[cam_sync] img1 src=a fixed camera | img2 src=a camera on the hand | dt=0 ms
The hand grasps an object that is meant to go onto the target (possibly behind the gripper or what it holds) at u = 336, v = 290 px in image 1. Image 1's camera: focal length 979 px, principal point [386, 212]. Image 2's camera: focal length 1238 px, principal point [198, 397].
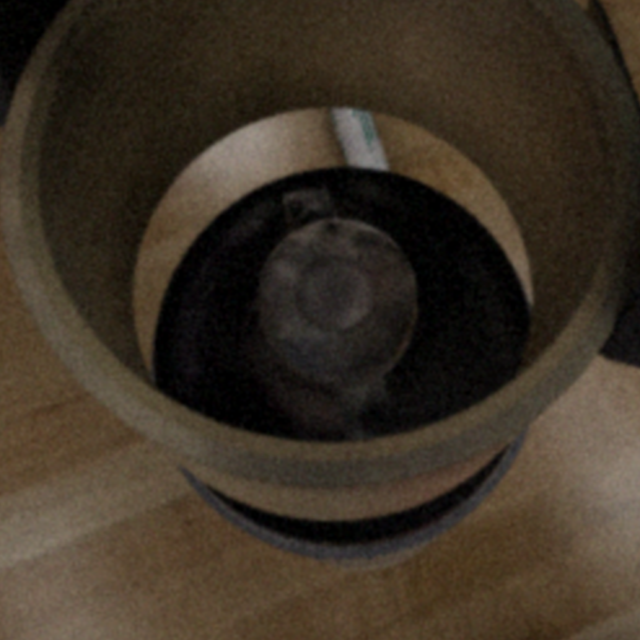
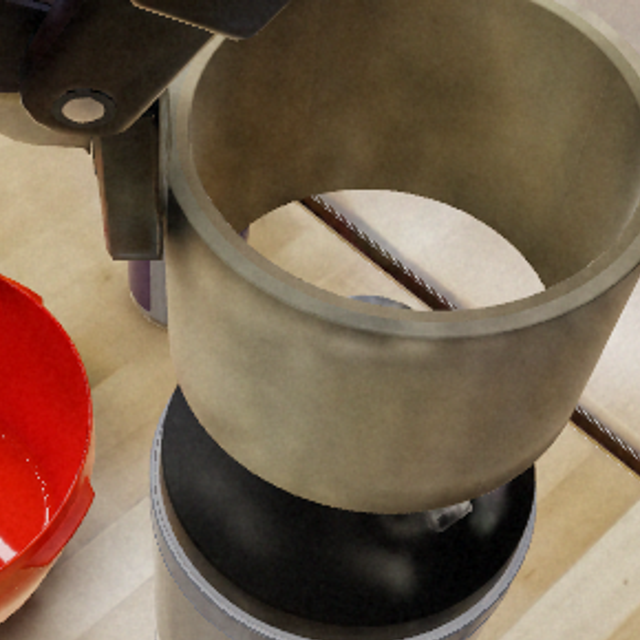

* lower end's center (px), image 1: [334, 285]
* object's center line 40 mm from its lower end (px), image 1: [332, 175]
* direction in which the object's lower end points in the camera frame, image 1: [-0.04, 0.36, 0.93]
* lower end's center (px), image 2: [375, 329]
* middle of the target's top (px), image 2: [372, 349]
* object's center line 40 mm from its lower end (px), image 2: [408, 154]
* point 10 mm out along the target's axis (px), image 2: [381, 312]
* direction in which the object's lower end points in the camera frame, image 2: [0.02, 0.51, 0.86]
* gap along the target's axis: 4.8 mm
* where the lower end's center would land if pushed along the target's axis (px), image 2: [371, 346]
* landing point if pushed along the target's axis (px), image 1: [336, 295]
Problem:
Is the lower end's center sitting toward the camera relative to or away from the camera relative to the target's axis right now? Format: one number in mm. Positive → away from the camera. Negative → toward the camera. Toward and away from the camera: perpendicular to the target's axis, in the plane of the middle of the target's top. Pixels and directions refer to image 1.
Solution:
-0.6
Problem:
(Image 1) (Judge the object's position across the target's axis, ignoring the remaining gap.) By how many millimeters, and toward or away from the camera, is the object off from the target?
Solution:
0.6 mm toward the camera.
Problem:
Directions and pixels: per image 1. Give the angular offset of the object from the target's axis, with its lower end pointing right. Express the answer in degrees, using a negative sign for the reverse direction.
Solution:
-2
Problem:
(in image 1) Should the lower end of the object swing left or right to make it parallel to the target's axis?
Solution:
right
